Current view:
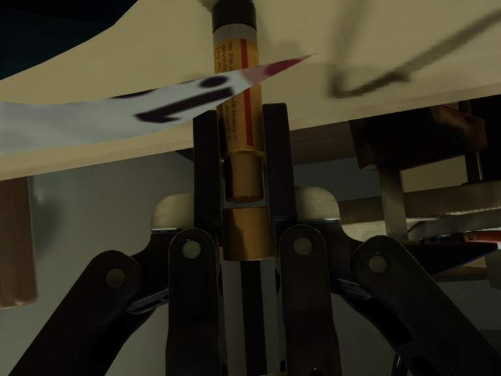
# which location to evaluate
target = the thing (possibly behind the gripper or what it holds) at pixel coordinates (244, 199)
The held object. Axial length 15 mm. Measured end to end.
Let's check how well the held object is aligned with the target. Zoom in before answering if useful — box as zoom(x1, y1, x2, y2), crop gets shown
zoom(200, 170, 300, 270)
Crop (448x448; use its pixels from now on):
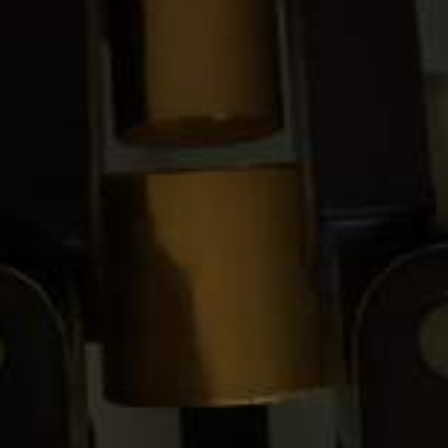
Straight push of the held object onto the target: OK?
No. Swing the held object's tail end 9° toward the camera, pivoting on its leading end. Then push it straight on.
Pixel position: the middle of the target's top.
(199, 132)
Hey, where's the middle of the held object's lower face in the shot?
(203, 168)
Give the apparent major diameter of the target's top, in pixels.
170 px
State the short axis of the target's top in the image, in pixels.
32 px
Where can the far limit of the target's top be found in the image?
(200, 148)
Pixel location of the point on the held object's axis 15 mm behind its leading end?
(216, 390)
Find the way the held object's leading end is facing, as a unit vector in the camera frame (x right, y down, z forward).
[-0.06, -1.00, 0.06]
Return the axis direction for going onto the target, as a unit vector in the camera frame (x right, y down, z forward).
[-0.06, -0.97, 0.22]
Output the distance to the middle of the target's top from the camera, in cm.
13.3 cm
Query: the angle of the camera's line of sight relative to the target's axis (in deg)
79°
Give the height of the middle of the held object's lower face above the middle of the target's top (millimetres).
2.5 mm
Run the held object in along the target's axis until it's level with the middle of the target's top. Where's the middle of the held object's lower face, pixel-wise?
(201, 132)
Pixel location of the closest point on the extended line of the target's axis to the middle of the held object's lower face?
(201, 169)
